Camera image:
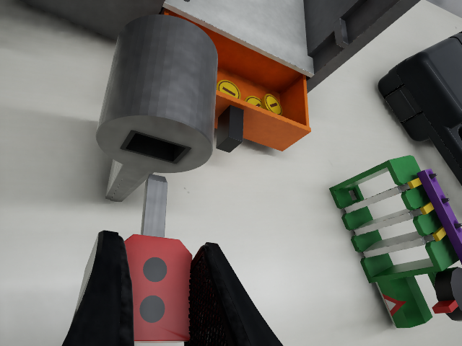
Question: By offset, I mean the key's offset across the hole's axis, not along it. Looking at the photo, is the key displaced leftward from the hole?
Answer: No
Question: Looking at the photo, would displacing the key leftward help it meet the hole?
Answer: Yes
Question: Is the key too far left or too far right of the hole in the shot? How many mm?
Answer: Right, 2.0 mm
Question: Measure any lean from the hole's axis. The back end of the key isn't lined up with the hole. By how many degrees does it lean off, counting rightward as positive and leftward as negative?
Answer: +3°
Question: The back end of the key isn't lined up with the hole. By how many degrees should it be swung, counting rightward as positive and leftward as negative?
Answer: -3°
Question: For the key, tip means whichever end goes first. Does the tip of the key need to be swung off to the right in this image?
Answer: Yes.
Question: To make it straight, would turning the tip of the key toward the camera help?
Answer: Yes
